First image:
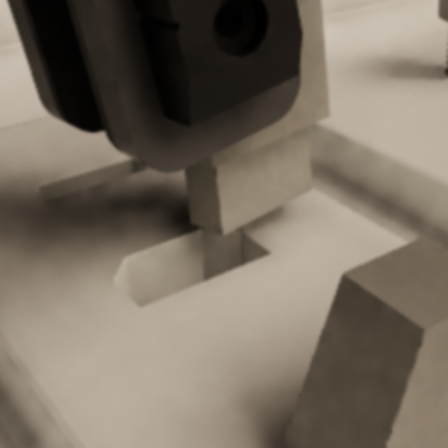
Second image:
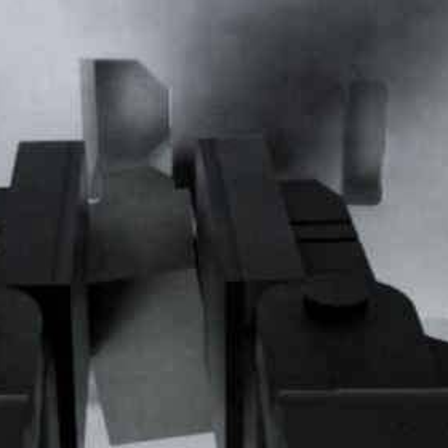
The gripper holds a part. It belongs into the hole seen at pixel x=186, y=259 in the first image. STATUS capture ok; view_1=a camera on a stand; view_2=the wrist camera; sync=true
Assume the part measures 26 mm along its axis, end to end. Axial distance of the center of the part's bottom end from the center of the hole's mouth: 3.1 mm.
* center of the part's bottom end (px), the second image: [146, 228]
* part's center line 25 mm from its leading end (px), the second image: [151, 355]

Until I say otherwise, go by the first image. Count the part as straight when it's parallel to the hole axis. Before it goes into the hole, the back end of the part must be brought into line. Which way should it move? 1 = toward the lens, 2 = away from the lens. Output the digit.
1

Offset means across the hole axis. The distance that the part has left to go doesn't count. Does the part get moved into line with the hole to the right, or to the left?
left

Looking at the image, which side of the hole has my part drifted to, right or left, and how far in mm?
Right, 8.0 mm
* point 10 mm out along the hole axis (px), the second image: [117, 177]
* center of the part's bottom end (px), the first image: [248, 203]
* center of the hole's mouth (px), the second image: [126, 132]
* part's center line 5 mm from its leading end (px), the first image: [244, 168]
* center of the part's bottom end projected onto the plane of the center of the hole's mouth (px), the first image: [248, 224]
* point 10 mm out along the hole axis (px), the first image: [183, 186]
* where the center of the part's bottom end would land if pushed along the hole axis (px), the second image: [148, 214]

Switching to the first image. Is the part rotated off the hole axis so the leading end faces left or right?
right

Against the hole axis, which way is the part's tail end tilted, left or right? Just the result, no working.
left

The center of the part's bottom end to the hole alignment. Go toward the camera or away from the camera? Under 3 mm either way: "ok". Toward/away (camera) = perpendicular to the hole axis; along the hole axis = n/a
toward
